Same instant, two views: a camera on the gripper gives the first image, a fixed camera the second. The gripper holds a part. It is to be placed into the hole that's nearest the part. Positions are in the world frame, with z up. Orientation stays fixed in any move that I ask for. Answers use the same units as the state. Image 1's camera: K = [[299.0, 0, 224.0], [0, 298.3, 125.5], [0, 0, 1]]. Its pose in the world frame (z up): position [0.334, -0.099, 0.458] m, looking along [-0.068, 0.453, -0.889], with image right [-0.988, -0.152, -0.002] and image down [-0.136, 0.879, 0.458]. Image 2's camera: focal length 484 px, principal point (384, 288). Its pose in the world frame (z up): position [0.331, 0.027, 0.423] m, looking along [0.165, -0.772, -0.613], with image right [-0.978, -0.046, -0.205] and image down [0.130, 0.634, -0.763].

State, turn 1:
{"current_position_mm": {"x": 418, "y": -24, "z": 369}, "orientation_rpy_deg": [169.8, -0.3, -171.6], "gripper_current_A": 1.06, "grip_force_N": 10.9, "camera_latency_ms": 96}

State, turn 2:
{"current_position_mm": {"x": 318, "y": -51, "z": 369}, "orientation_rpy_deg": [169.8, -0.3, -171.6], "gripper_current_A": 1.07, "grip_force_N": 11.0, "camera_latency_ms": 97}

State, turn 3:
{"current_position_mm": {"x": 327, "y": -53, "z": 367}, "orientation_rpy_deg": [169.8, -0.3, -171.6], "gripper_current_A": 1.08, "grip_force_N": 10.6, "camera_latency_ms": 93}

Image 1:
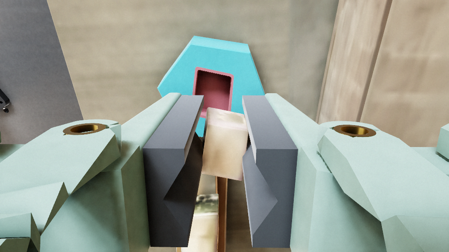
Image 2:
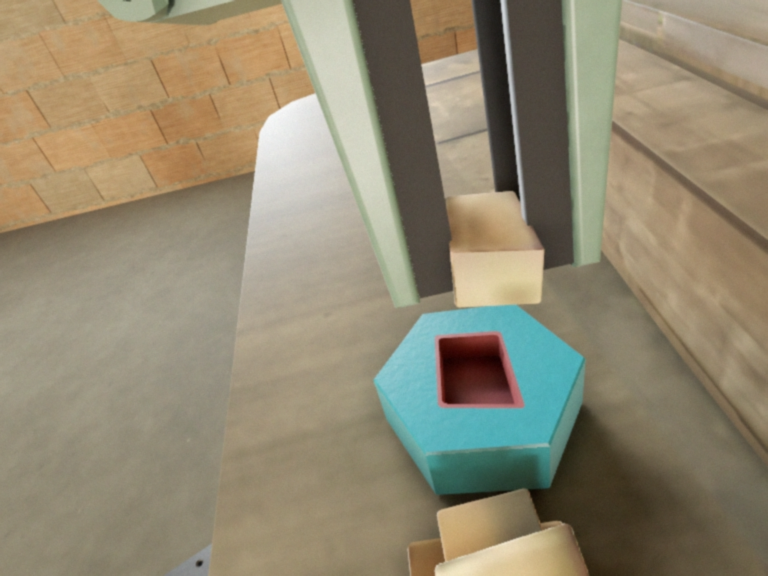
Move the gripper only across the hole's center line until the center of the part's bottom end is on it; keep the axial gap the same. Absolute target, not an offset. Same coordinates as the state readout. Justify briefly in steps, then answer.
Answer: Now at {"x": 327, "y": -53, "z": 367}
Move by {"x": 5, "y": -3, "z": 0}
x: 327 + 5 = 332
y: -53 - 3 = -56
z: 367 + 0 = 367
So: {"x": 332, "y": -56, "z": 367}

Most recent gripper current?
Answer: 1.08 A

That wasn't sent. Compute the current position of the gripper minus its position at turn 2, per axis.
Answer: {"x": 9, "y": -2, "z": -2}
